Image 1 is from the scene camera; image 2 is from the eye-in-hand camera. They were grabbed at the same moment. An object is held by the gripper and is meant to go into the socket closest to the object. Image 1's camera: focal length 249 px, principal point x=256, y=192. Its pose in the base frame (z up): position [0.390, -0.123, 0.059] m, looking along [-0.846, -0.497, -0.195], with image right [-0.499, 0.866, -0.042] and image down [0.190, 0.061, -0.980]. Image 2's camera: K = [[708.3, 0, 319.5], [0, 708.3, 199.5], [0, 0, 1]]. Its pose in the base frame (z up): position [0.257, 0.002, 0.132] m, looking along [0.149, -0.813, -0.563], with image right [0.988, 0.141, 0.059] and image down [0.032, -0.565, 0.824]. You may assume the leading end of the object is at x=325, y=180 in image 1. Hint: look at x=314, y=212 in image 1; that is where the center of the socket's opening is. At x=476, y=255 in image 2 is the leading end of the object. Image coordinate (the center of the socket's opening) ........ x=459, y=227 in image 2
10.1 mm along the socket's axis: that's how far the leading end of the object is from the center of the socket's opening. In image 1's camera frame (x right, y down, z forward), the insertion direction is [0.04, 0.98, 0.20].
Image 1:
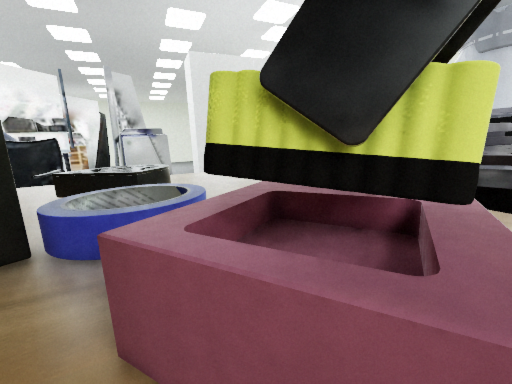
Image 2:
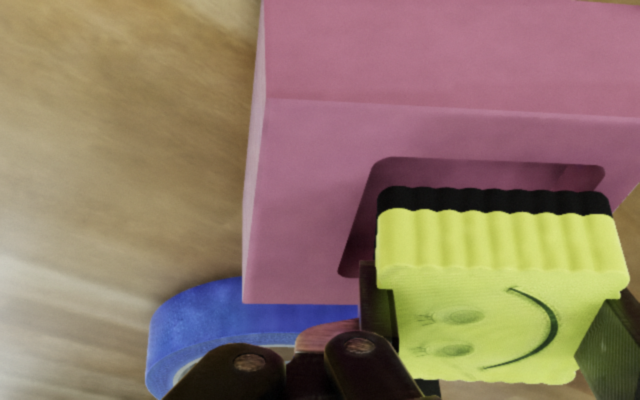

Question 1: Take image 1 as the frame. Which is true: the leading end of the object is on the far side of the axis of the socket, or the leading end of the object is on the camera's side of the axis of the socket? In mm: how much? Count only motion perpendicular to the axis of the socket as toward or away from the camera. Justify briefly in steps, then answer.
Image 1: leading end at x=325, y=180, socket at x=314, y=212
Image 2: leading end at x=476, y=255, socket at x=459, y=227
Let g be the gap along the axis, d the offset away from image 1's camera, and s the offset to the right in image 1
s ≈ 2.9 mm
In image 1 it looks 9.0 mm out along the axis: 0.96 g + 0.28 d - 0.01 s = 9.0
In image 2 it looks 2.7 mm across the axis (right is positive): -0.99 d + 0.13 s = 2.7
Solving: g = 10.1 mm, d = -2.3 mm
Final answer: Camera's side, 2.3 mm

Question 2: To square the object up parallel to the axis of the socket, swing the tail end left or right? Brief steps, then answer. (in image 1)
Leading end at x=325, y=180
10 mm back along its center line: x=330, y=144
If it were straight, that would be at x=325, y=144
The difference has a component of 4.4 px right
At about 3.83 px/mm, that's 4.4 / 3.83 = 1.1 mm
Its tail end leans asin(1.1 / 10) = 6° that way, so its leading end points left
Final answer: Left

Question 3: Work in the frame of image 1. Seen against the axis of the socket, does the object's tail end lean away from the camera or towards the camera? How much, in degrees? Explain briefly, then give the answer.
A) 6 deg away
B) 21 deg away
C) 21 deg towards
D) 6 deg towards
If it were straight, the object would be seen about 81° from end-on
It's seen about 87° from end-on
Its tail end leans 87 - 81 = 6° away from the camera, so its leading end points towards the camera
Final answer: A

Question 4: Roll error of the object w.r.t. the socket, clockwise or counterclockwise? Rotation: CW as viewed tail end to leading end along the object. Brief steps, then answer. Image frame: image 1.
Across its leading end, its midline runs from x=242, y=171 to x=432, y=192
Matched to the socket, that would run from x=248, y=171 to x=435, y=194
So it's rolled about 9° counterclockwise
Final answer: Counterclockwise

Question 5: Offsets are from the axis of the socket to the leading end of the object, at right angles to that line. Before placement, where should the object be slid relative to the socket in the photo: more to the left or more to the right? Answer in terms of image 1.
It should be slid more to the left.

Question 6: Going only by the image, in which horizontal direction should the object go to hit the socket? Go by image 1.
Leftward
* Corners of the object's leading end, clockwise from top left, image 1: x=195, y=172, x=267, y=170, x=409, y=185, x=484, y=208
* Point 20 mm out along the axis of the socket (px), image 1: x=314, y=144
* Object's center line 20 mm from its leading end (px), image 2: x=485, y=327
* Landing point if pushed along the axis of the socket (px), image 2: x=469, y=220
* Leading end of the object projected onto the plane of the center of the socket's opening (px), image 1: x=324, y=215

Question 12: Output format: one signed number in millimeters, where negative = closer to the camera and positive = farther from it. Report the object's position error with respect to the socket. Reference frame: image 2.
-2.6

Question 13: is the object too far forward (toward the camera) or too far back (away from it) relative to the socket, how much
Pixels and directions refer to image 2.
too far forward, 2.6 mm
